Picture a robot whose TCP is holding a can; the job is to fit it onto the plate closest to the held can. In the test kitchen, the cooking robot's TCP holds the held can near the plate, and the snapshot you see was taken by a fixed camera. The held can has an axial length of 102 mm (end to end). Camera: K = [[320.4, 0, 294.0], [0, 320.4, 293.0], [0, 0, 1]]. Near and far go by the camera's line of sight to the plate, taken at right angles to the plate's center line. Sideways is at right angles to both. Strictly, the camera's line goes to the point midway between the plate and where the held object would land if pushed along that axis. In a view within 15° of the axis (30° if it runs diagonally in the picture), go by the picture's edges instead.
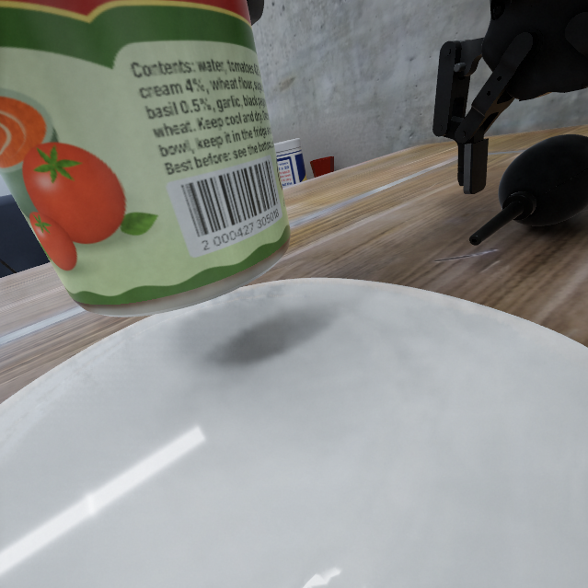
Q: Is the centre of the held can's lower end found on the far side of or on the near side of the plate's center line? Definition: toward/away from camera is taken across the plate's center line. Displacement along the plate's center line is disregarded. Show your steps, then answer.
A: Bottom at (191, 265), plate at (199, 388)
Gap along the axis ≈ 28.9 mm
Pushed straight on, it lands at (219, 338)
Its miss has a component of 37.1 px to the far side
Scale that way ≈ 1.66 px/mm
Offset = 37.1 / 1.66 = 22.3 mm
Final answer: far side
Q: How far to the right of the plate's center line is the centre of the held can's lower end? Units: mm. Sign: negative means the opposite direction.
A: 11.2
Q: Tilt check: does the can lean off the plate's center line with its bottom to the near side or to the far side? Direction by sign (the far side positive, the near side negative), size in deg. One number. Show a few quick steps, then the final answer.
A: If it were straight, the can would be seen about 74° from end-on
It's seen about 72° from end-on
Its top leans 74 - 72 = 2° to the near side, so its bottom points to the far side
Final answer: 2
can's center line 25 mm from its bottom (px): (163, 185)
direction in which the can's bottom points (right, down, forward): [0.18, 0.87, 0.46]
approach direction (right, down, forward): [0.20, 0.88, 0.44]
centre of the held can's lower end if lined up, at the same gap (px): (161, 301)
